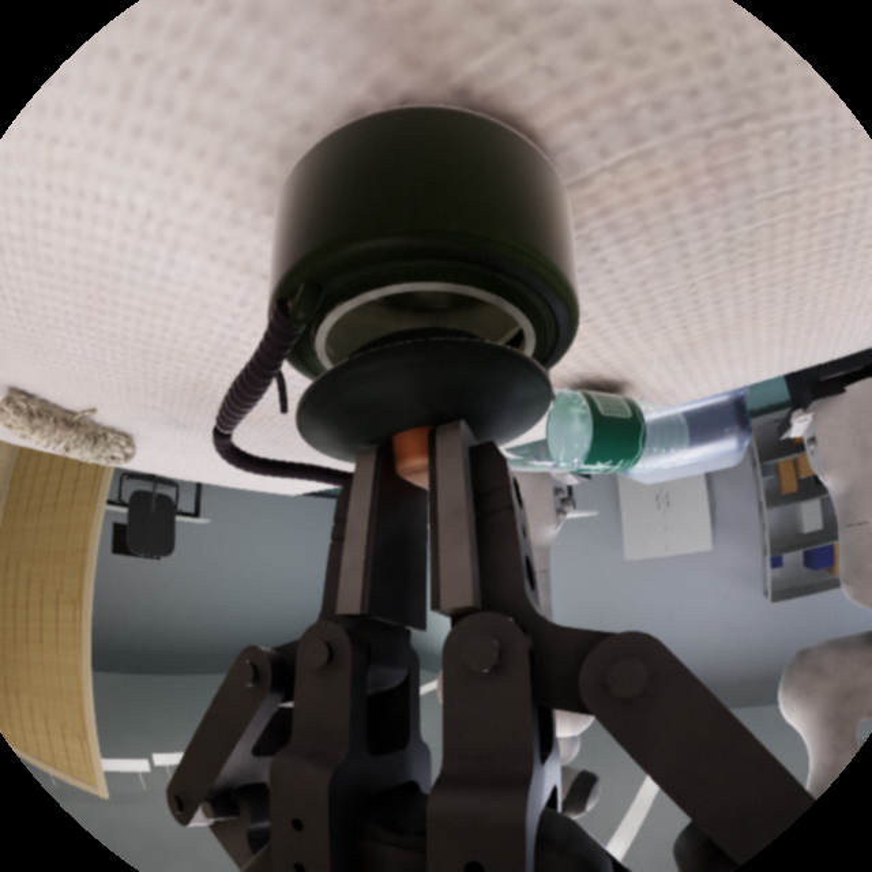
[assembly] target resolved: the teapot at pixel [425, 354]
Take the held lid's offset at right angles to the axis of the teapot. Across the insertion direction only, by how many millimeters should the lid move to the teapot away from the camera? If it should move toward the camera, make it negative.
+2.4 mm

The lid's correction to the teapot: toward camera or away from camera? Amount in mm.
Away from camera, 2.4 mm.

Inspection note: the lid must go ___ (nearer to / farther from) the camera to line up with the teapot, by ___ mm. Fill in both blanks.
Farther from, 2.4 mm

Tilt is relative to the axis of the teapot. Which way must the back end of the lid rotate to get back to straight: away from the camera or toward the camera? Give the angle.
Away from the camera, 5°

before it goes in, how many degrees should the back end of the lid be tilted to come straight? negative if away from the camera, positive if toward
-5°

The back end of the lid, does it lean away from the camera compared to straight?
No

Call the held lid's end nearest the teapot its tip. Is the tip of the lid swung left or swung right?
It's swung left.

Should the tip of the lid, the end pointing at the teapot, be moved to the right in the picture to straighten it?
Yes

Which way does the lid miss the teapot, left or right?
left

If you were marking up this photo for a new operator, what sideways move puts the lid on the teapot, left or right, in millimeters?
Right, 1.4 mm

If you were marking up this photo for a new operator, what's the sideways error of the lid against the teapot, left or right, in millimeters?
Left, 1.4 mm
